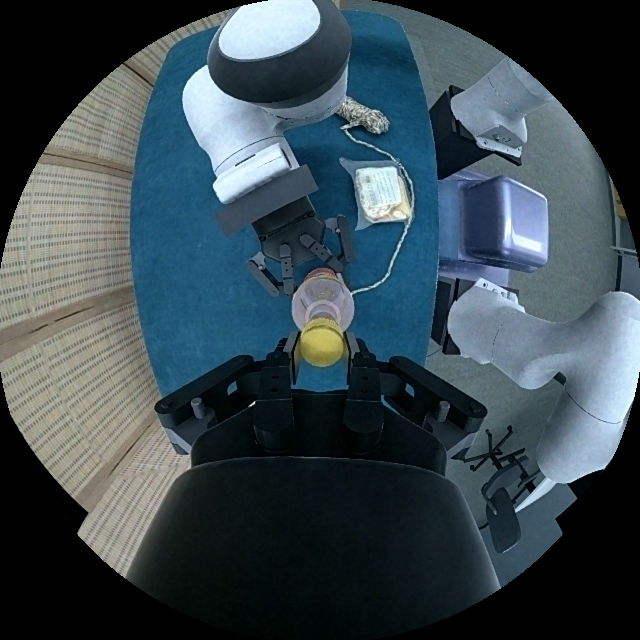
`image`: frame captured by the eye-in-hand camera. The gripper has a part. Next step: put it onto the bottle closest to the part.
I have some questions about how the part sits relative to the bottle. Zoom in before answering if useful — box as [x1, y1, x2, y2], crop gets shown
[280, 280, 380, 380]
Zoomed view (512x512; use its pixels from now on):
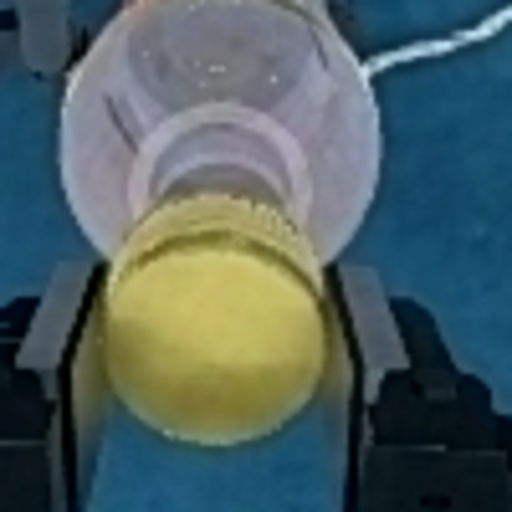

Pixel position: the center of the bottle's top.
x=220, y=228

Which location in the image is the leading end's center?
x=215, y=289

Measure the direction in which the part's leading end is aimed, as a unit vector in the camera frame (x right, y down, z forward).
[0.01, -0.30, 0.95]

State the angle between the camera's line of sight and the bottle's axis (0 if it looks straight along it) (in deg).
18°

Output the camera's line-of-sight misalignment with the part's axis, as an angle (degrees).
21°

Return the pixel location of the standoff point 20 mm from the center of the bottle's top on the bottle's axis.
x=219, y=271

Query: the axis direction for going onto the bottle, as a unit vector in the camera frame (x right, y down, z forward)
[0.02, -0.29, 0.96]

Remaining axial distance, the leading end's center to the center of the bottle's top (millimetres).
Can't tell exactly from this far: about 13 to 32 mm. A closer look would help.

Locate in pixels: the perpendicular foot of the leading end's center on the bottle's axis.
x=219, y=274

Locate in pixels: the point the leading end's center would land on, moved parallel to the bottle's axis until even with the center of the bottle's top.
x=217, y=241

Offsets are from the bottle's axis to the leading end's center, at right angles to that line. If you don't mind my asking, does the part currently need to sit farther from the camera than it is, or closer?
closer
